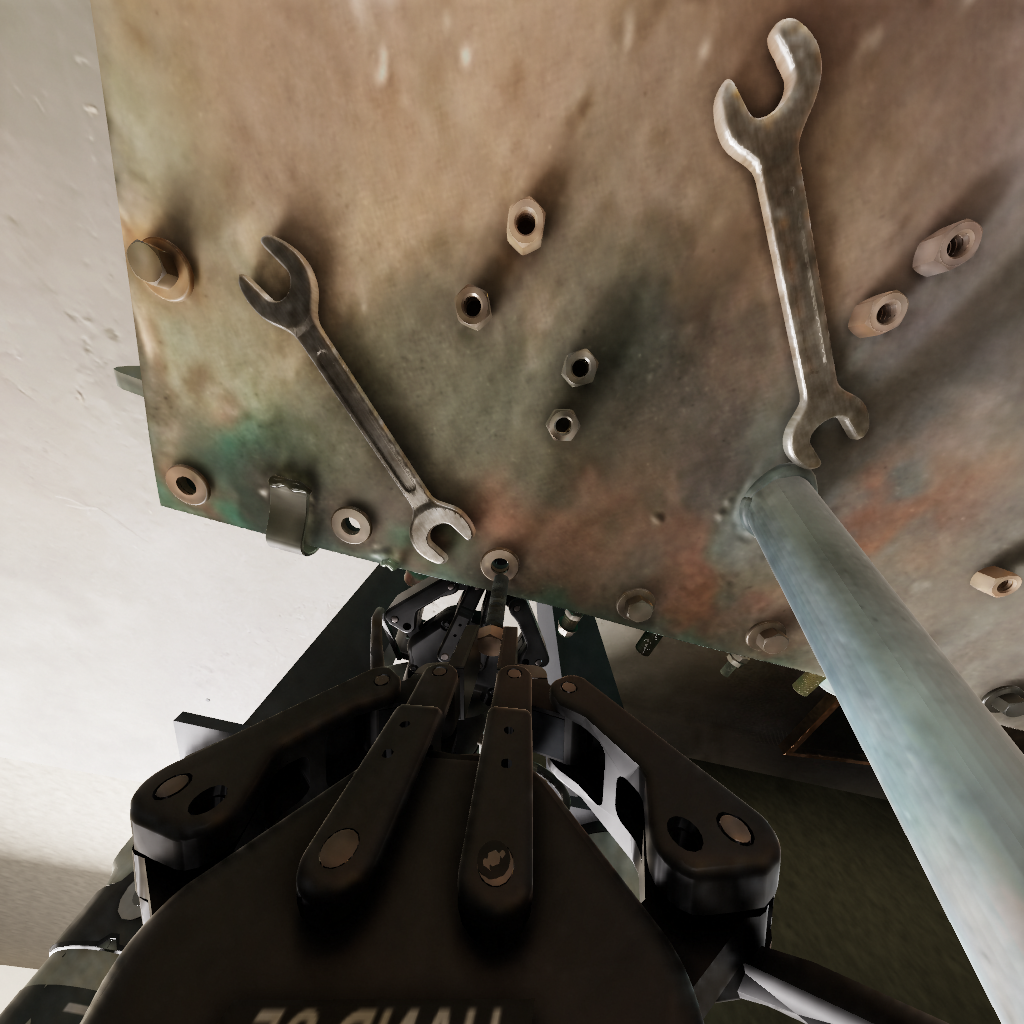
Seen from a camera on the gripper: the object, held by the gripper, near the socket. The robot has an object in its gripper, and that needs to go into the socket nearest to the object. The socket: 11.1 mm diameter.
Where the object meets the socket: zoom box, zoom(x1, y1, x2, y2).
zoom(450, 540, 550, 640)
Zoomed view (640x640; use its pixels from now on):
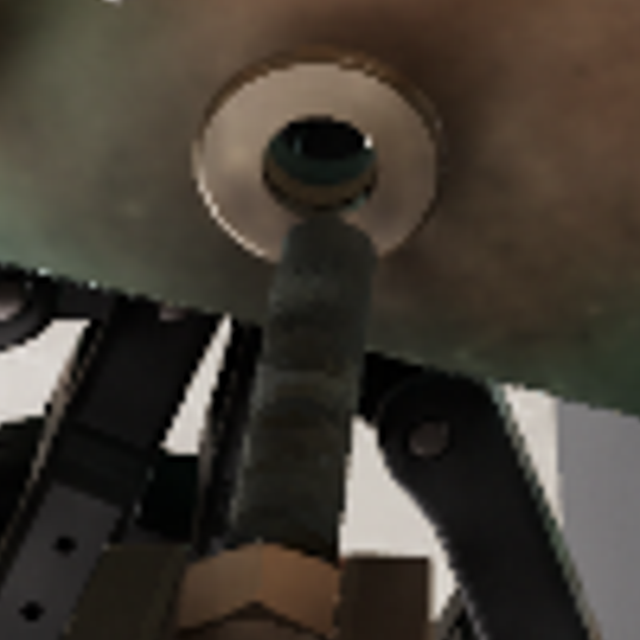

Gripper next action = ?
Swing the object's back end 10 degrees closer to the camera, pivoting on its leading end. Shift the object 1.9 mm left and 6.7 mm closer to the camera. Then slide it straight in.
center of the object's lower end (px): (329, 247)
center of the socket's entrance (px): (319, 167)
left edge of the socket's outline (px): (260, 159)
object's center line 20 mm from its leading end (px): (303, 410)
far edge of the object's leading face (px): (324, 283)
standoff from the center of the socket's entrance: 2.9 mm
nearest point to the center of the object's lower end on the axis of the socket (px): (317, 184)
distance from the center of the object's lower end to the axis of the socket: 6.9 mm
